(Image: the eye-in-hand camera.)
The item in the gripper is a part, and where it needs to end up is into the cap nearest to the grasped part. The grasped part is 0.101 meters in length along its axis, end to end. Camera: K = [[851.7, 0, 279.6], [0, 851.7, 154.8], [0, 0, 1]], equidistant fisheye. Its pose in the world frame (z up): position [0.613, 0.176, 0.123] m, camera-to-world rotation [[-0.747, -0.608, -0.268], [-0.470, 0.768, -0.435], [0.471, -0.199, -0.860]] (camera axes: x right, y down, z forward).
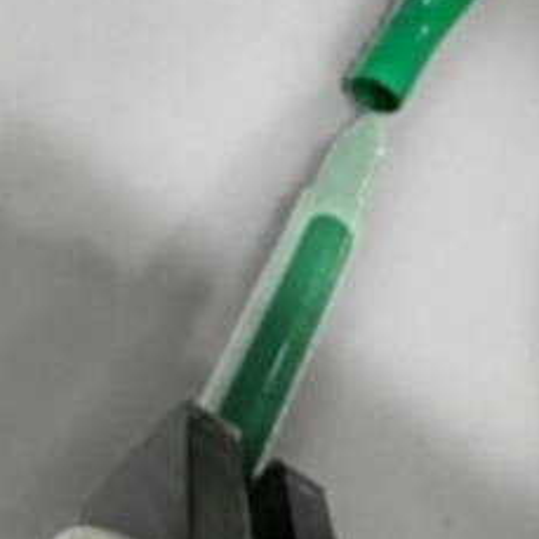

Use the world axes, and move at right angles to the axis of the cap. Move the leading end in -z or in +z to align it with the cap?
-z
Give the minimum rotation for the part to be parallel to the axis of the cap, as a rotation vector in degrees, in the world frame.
[-15, 0, 1]
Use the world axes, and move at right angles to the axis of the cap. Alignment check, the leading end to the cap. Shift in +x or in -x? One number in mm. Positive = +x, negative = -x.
1
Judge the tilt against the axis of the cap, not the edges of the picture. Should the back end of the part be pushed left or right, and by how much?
Left, 5°
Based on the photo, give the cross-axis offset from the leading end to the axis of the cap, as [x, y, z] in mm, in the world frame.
[0.5, -0.1, -2.5]
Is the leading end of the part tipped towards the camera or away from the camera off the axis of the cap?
away
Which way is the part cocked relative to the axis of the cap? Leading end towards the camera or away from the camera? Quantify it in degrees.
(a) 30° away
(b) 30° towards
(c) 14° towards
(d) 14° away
d
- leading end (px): [382, 97]
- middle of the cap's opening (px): [374, 95]
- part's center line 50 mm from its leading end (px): [271, 345]
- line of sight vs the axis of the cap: 60°
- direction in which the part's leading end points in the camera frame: [0.37, -0.70, 0.61]
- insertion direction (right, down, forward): [0.49, -0.78, 0.40]
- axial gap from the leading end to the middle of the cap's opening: 1 mm
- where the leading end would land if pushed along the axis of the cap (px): [384, 93]
